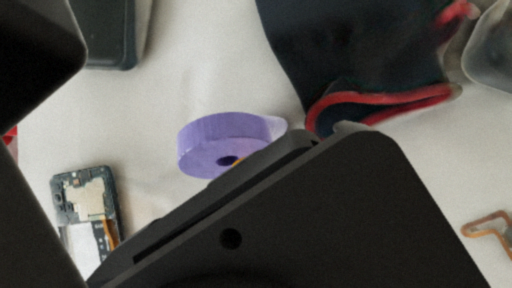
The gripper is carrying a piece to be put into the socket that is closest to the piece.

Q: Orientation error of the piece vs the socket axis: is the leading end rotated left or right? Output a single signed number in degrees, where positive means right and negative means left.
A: -16

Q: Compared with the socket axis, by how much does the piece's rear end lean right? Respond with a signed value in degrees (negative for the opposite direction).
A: 16

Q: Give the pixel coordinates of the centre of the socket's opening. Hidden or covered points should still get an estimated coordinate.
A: (227, 161)

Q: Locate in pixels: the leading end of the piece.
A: (240, 161)

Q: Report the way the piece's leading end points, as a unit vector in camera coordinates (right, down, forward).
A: [-0.44, -0.80, 0.41]

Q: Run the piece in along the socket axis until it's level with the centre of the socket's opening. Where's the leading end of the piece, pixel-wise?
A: (239, 156)
